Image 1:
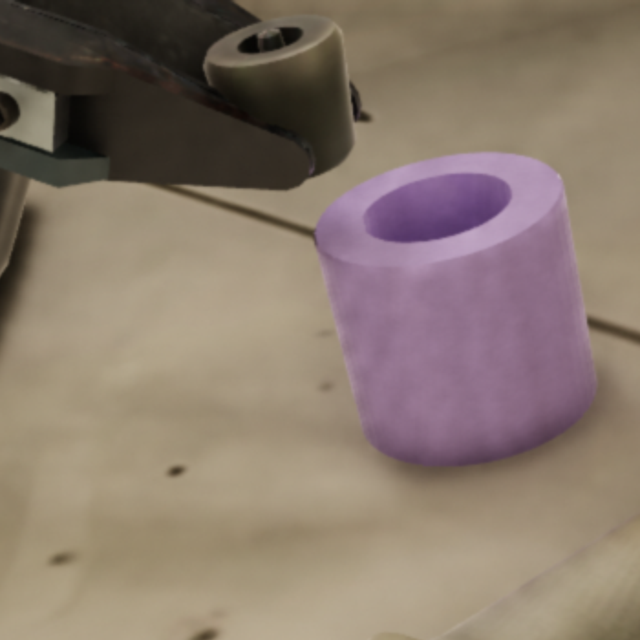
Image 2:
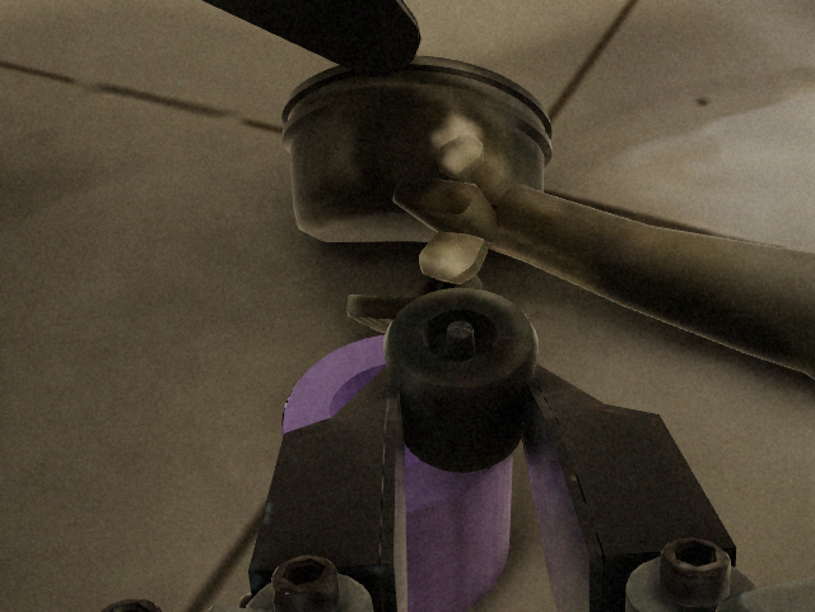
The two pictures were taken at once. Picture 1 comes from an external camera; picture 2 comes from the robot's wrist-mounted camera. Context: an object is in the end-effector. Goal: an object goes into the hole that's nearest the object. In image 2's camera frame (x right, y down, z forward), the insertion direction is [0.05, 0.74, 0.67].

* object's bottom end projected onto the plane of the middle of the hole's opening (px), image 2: (462, 486)
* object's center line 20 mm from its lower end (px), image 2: (460, 328)
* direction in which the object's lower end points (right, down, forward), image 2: [0.05, 0.75, 0.66]
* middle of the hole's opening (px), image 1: (436, 206)
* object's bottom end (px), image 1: (299, 160)
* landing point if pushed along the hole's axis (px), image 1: (319, 240)
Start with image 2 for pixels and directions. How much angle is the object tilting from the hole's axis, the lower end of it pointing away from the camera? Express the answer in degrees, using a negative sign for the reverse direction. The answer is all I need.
0
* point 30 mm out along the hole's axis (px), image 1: (396, 19)
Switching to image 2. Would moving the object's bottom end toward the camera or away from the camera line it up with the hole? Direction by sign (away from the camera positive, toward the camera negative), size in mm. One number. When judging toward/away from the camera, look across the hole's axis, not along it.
15.7
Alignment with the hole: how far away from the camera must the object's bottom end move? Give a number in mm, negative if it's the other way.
15.7
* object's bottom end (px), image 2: (461, 429)
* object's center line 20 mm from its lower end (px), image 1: (268, 32)
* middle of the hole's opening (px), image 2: (397, 412)
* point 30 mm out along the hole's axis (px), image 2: (385, 275)
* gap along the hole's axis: 13.4 mm
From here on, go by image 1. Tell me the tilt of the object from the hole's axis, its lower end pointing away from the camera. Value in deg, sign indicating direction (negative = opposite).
0
